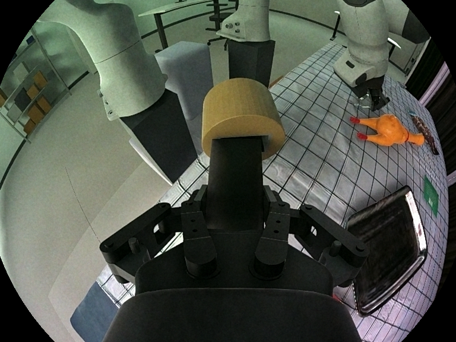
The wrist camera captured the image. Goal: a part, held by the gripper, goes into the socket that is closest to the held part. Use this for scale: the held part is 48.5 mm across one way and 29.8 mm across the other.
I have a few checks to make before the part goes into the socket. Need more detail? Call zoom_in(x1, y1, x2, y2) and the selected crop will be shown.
zoom_in(150, 110, 300, 260)
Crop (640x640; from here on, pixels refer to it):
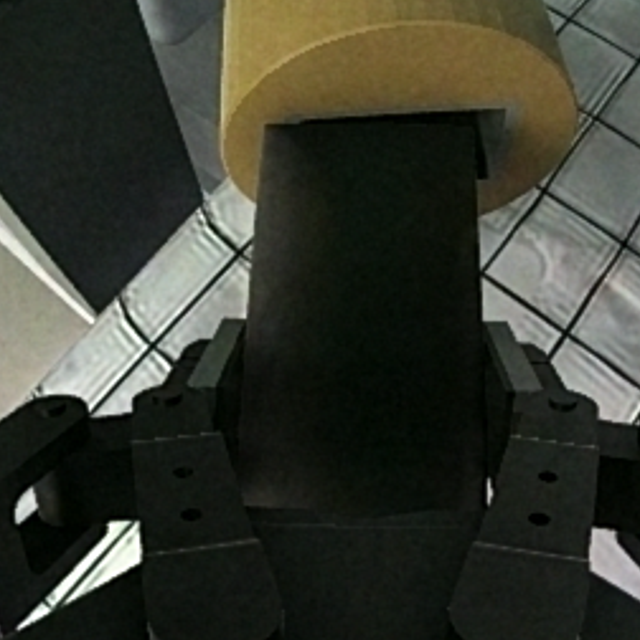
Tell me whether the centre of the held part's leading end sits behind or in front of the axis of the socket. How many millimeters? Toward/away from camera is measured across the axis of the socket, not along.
3.5 mm in front
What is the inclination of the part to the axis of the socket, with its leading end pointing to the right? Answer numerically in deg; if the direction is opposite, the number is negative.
6
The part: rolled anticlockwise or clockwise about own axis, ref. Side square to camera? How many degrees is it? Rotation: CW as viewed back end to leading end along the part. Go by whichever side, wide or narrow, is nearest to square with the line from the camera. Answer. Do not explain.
1 degree anticlockwise
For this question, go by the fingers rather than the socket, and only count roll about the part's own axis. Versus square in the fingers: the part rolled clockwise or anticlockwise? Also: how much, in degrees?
1 degree anticlockwise
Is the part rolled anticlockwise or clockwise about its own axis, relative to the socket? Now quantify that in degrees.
1 degree anticlockwise
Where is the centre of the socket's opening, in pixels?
(402, 151)
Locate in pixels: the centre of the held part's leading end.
(369, 157)
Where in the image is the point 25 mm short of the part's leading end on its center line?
(368, 248)
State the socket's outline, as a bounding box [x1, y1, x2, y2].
[298, 108, 509, 190]
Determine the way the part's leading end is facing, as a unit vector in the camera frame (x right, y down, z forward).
[0.04, -0.90, 0.44]
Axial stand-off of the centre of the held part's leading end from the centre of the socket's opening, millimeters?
3.0 mm
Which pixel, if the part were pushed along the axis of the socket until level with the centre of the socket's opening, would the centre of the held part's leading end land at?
(368, 147)
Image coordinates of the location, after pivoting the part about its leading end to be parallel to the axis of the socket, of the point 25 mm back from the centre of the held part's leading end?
(379, 247)
